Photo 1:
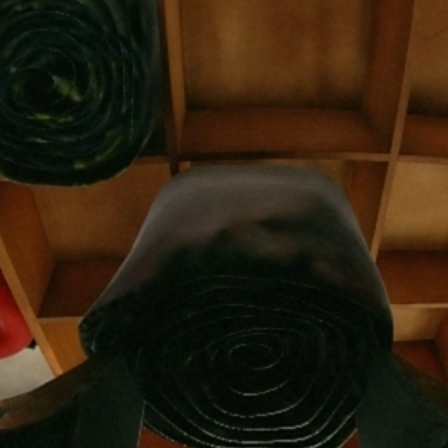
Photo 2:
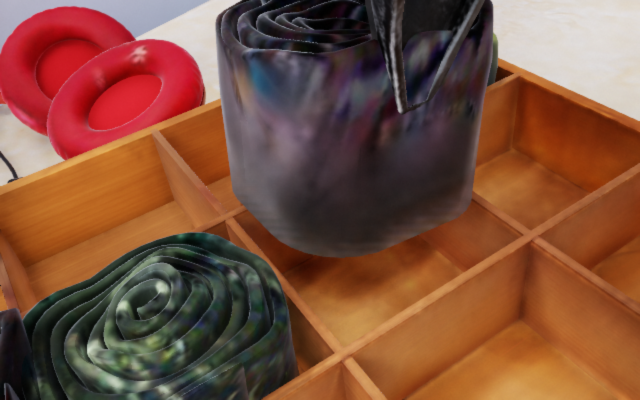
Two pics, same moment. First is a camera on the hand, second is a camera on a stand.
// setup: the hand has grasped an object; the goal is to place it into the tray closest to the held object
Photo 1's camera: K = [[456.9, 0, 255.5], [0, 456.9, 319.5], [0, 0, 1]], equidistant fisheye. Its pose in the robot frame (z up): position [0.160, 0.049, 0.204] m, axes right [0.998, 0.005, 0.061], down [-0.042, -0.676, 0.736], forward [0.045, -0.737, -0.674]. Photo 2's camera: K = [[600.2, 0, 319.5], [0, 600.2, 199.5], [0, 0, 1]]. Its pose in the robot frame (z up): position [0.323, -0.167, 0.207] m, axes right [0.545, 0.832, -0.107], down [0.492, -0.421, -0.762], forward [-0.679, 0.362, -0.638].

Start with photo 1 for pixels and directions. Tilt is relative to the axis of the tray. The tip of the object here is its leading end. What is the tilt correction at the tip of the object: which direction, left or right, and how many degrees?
Left, 3°
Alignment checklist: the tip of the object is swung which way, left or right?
right
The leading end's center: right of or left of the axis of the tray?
Left
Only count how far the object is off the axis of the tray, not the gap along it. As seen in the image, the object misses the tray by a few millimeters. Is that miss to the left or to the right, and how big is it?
To the left, 14 mm
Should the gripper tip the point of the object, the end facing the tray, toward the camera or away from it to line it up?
Toward the camera
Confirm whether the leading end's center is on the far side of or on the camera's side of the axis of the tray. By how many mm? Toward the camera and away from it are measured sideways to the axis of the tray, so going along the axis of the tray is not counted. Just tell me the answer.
3 mm to the camera's side
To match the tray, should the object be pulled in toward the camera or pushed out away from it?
Pushed out
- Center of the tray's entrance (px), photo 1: (282, 243)
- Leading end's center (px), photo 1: (250, 256)
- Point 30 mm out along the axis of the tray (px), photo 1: (290, 291)
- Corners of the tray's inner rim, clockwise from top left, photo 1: (178, 162), (389, 160), (358, 305), (195, 312)
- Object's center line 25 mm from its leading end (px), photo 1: (249, 293)
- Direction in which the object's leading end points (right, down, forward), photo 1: [0.01, -0.64, 0.77]
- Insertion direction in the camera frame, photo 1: [-0.06, -0.74, 0.67]
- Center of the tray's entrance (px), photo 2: (370, 224)
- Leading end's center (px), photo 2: (349, 186)
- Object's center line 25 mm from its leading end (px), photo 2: (349, 128)
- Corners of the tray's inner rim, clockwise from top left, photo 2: (230, 216), (388, 139), (526, 234), (344, 347)
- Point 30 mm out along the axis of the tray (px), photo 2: (365, 162)
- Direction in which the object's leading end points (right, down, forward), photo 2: [0.03, 0.84, 0.54]
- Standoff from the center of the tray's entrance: 10 mm
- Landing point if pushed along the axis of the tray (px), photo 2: (351, 205)
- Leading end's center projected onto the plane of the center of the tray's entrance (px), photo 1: (249, 242)
